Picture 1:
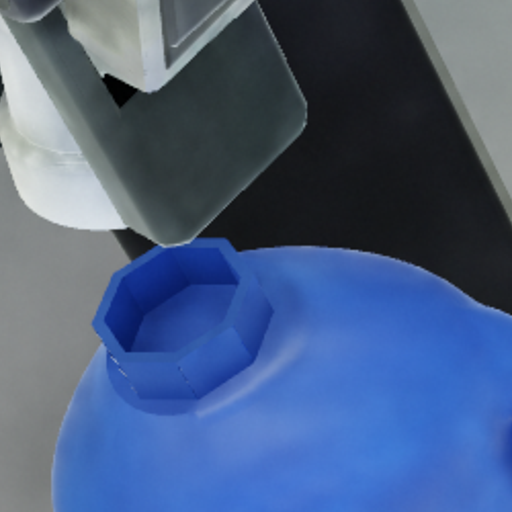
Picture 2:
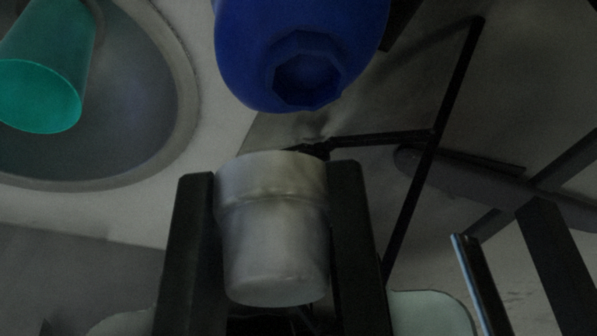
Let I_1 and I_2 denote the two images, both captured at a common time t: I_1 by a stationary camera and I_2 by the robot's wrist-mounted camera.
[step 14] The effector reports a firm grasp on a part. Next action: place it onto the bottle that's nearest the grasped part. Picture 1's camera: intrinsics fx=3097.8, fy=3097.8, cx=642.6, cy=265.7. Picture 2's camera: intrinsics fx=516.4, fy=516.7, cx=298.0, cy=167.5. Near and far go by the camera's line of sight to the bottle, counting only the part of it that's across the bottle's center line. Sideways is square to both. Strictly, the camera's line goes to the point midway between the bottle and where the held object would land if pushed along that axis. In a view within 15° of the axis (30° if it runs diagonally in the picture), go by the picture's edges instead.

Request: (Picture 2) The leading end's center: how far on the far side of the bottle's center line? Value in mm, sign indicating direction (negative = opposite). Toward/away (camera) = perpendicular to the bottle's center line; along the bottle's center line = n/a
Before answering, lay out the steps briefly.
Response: Picture 2: leading end at (274, 180), bottle at (306, 81)
Picture 1: leading end at (130, 156), bottle at (171, 298)
Let g be the gap along the axis, d the offset away from picture 2's camera, and s the offset to the right in picture 2
s ≈ -8.3 mm
In picture 2 it looks 18.9 mm out along the axis: 0.64 g + 0.76 d + 0.04 s = 18.9
In picture 1 it looks 4.2 mm across the axis (right is positive): 0.97 d - 0.26 s = 4.2
Solving: g = 27.6 mm, d = 2.1 mm
Final answer: 2.1
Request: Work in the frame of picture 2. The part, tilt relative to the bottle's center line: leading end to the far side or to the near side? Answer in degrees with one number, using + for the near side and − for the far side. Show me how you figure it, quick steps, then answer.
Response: Leading end at (274, 180)
20 mm back along its center line: (277, 276)
If it were straight, that would be at (277, 267)
The difference has a component of 11.2 px to the far side
At about 2.77 px/mm, that's 11.2 / 2.77 = 4.0 mm
Its tail end leans asin(4.0 / 20) = 12° that way, so its leading end points to the near side
Final answer: 12
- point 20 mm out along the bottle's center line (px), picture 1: (100, 184)
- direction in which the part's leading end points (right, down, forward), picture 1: [0.12, 0.75, 0.65]
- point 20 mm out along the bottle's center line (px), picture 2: (312, 143)
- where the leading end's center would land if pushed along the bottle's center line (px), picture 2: (271, 91)
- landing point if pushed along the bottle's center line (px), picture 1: (227, 317)
